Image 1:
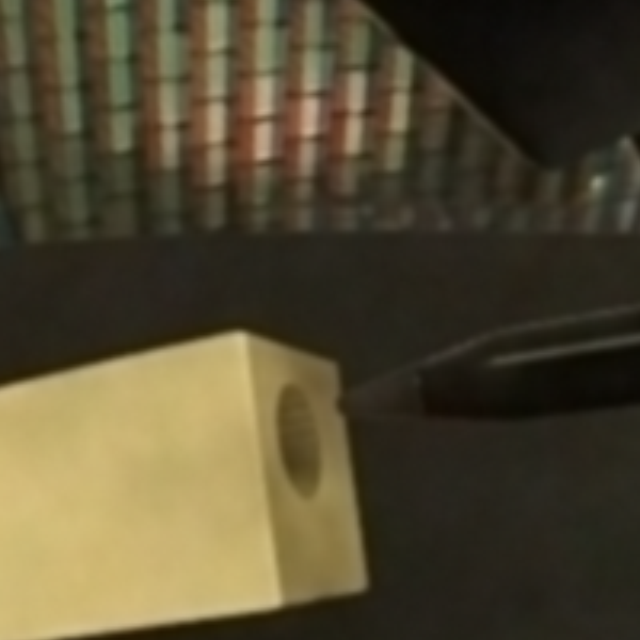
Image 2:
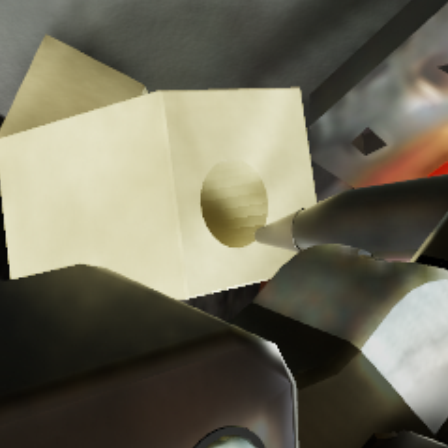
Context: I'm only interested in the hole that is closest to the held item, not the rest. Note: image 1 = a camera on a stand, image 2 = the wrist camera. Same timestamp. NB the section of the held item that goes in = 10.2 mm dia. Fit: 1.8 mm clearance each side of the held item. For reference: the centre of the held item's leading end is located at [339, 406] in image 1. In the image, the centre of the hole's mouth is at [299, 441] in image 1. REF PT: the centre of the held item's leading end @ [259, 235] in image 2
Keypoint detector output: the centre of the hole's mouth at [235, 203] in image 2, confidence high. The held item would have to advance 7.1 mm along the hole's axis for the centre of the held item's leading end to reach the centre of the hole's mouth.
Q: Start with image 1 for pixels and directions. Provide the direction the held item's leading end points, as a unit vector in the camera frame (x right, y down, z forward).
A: [-0.96, 0.12, 0.26]
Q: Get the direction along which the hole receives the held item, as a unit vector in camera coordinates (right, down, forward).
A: [-0.96, 0.12, 0.25]
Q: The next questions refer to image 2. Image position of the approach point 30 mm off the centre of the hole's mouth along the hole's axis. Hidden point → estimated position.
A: [382, 180]
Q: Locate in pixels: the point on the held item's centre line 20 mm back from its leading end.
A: [361, 225]
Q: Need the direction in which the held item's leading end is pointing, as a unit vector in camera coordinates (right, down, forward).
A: [-0.73, 0.17, 0.66]
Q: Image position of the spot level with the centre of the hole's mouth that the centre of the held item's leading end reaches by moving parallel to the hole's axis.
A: [228, 239]
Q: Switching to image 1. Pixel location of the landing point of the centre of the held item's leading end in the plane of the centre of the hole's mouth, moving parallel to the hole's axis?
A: [279, 417]
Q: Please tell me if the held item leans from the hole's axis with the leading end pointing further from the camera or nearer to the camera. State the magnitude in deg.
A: 1 degree further
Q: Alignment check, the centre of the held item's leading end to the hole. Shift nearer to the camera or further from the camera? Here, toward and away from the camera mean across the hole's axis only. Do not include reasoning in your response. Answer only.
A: Further
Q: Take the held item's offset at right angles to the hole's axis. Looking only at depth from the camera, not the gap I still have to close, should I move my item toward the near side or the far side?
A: Toward the far side.
